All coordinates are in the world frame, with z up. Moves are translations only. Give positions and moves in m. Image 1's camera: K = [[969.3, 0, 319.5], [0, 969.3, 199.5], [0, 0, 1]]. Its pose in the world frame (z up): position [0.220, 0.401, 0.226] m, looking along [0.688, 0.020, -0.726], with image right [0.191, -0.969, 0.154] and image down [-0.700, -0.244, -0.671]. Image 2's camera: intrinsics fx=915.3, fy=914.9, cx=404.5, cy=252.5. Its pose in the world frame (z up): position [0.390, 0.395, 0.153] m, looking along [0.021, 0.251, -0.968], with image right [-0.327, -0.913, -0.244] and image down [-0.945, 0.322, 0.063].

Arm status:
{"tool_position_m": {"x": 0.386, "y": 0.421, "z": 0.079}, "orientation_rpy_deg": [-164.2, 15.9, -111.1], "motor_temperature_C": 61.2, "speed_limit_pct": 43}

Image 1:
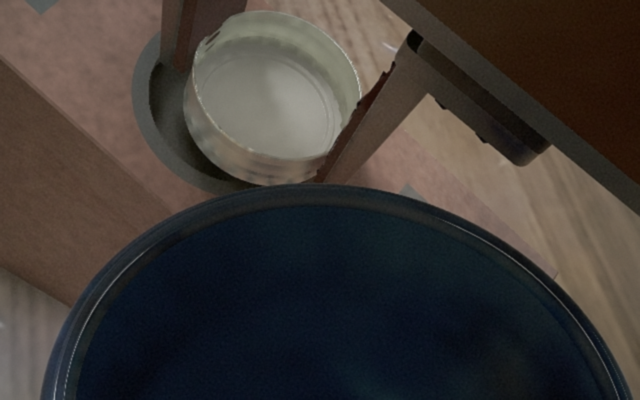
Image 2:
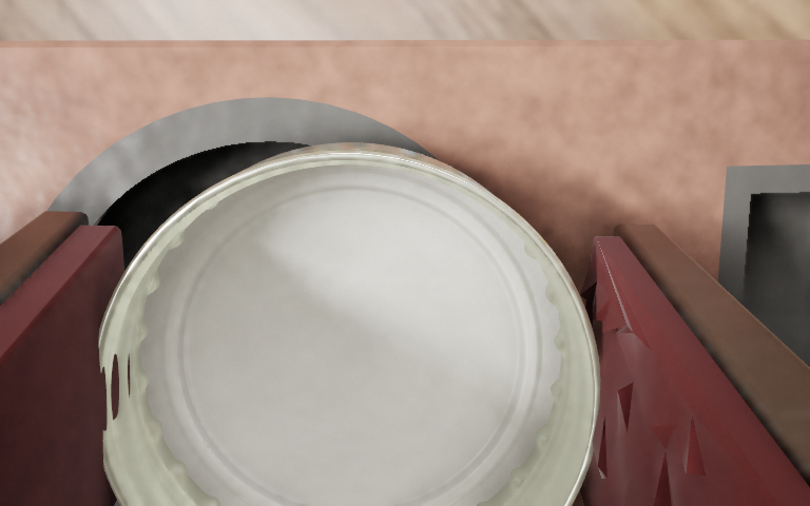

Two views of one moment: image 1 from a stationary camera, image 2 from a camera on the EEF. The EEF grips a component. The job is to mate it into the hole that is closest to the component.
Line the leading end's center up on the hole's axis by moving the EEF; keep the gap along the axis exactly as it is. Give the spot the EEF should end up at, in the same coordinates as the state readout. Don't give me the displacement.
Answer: {"x": 0.387, "y": 0.428, "z": 0.082}
